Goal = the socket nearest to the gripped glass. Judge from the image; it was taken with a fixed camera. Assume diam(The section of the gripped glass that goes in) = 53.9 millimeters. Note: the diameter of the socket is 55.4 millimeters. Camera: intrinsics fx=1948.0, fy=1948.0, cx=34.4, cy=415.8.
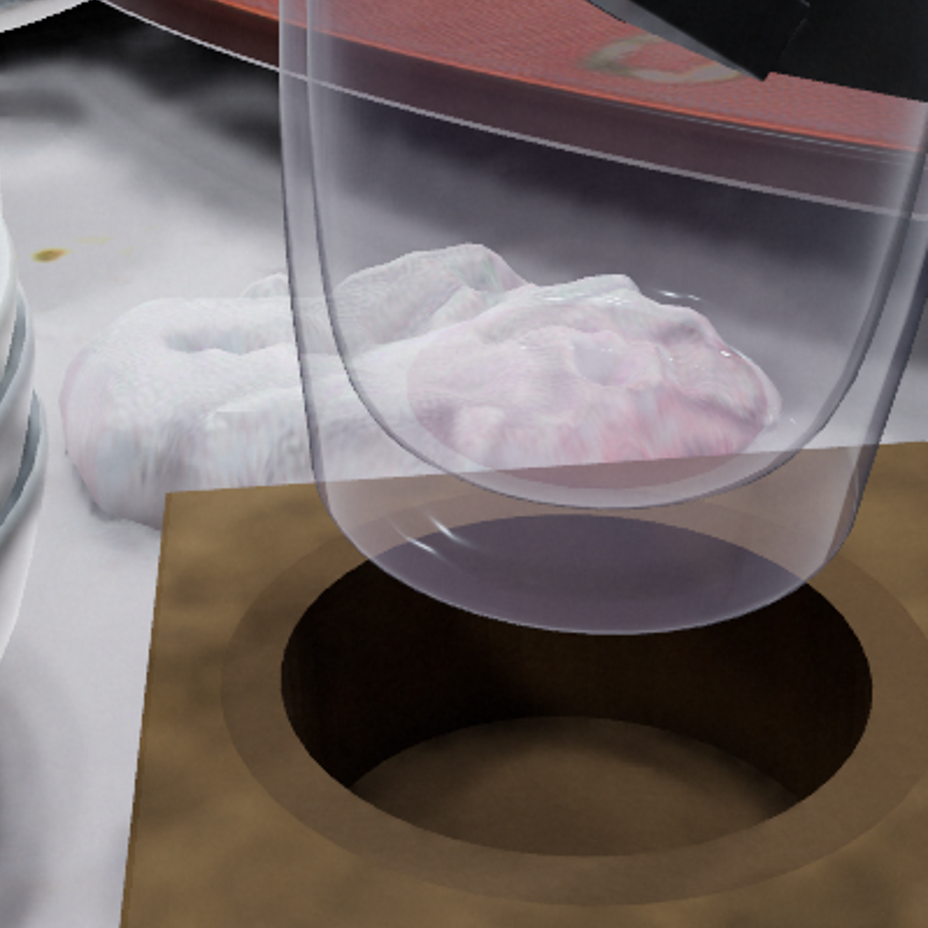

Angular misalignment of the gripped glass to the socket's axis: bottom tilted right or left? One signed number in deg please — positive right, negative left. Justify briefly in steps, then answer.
Bottom at (575, 476)
30 mm back along its center line: (600, 187)
If it were straight, that would be at (569, 179)
The difference has a component of 31.2 px right
At about 12.06 px/mm, that's 31.2 / 12.06 = 2.6 mm
Its upper end leans asin(2.6 / 30) = 5° that way, so its bottom points left
Answer: -5

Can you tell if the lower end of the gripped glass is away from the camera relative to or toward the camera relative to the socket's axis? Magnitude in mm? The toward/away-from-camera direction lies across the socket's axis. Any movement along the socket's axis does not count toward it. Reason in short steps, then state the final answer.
Bottom at (575, 476), socket at (564, 664)
Gap along the axis ≈ 20.0 mm
Pushed straight in, it lands at (578, 650)
Its miss has a component of 13.9 px away from the camera
Scale that way ≈ 6.02 px/mm
Offset = 13.9 / 6.02 = 2.3 mm
Answer: away, 2.3 mm

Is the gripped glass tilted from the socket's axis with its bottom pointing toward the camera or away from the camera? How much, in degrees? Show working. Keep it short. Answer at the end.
If it were straight, the gripped glass would be seen about 59° from end-on
It's seen about 56° from end-on
Its upper end leans 59 - 56 = 3° toward the camera, so its bottom points away from the camera
Answer: away, 3°

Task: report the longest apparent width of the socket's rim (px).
592 px

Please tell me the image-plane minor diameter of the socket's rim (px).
341 px

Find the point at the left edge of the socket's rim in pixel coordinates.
(281, 661)

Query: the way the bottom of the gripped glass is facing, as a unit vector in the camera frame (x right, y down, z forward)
[0.08, 0.84, 0.53]

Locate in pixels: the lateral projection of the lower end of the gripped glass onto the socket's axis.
(560, 489)
